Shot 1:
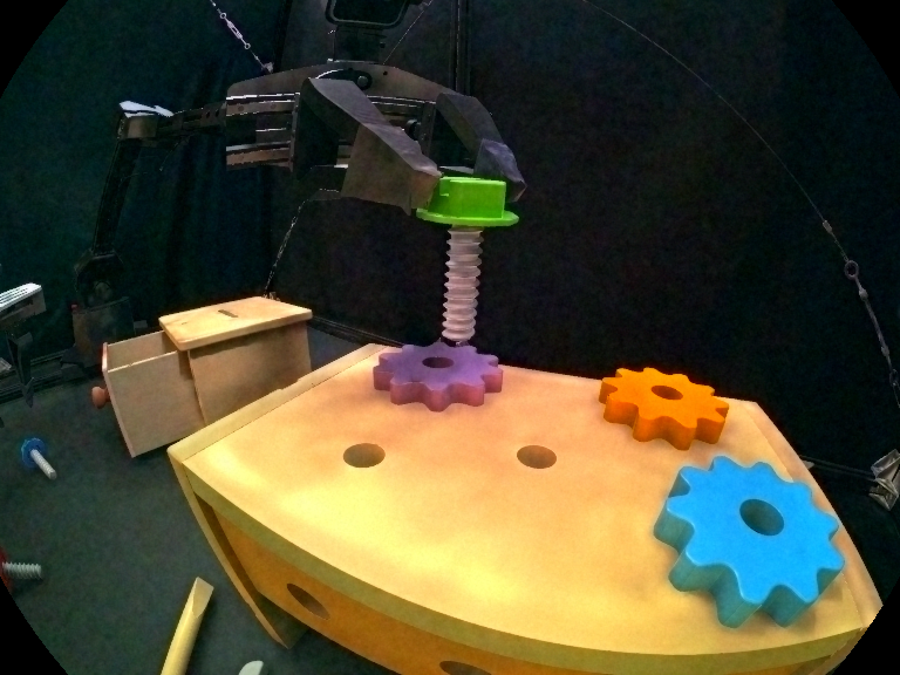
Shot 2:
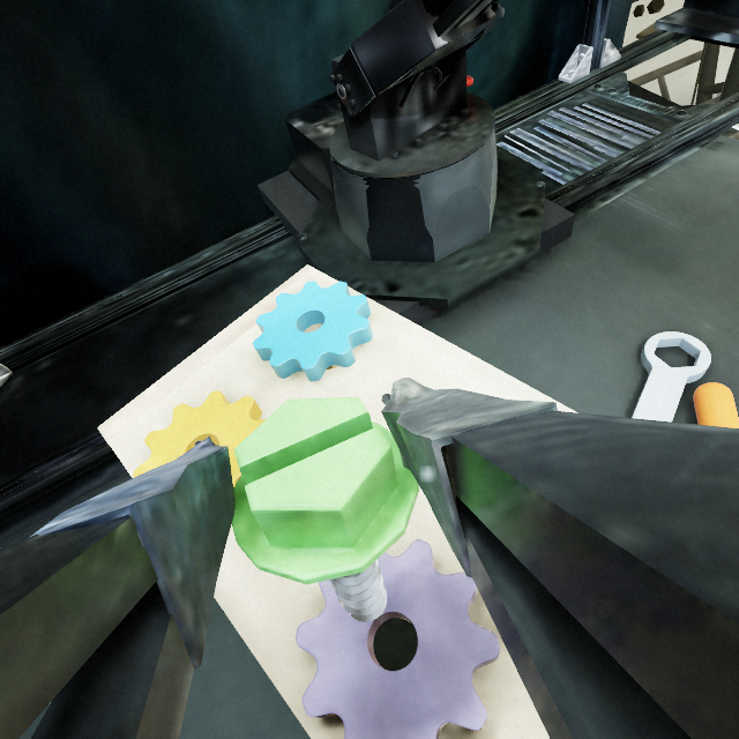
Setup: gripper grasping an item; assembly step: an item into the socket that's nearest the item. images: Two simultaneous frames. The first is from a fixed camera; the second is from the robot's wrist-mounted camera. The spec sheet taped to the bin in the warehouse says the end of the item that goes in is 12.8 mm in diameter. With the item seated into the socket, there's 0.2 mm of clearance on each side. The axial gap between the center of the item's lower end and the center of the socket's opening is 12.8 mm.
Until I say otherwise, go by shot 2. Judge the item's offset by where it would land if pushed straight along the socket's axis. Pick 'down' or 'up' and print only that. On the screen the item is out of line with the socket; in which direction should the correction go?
down
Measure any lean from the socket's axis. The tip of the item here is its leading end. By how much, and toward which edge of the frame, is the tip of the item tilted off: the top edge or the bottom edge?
12° toward the bottom edge
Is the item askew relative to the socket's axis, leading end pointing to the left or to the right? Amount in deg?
Left, 3 degrees
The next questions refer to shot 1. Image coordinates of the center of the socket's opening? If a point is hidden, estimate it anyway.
(438, 362)
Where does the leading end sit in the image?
(456, 336)
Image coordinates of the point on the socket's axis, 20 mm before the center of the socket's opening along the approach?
(439, 315)
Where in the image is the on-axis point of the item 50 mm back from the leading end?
(465, 206)
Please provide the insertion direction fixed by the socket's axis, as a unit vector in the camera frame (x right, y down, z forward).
[-0.03, 0.96, 0.29]
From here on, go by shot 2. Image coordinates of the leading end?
(366, 599)
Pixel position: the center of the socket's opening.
(392, 640)
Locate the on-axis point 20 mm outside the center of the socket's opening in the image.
(378, 627)
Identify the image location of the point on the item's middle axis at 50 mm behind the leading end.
(325, 480)
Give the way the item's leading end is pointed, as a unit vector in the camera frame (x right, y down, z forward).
[0.14, 0.75, 0.64]
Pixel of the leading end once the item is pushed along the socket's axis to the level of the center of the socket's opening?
(375, 609)
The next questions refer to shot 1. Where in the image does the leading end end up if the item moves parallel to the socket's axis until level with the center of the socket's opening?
(455, 367)
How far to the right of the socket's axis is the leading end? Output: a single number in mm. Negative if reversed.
+6.9
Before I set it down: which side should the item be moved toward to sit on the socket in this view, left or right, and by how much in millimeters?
Left, 6.9 millimeters
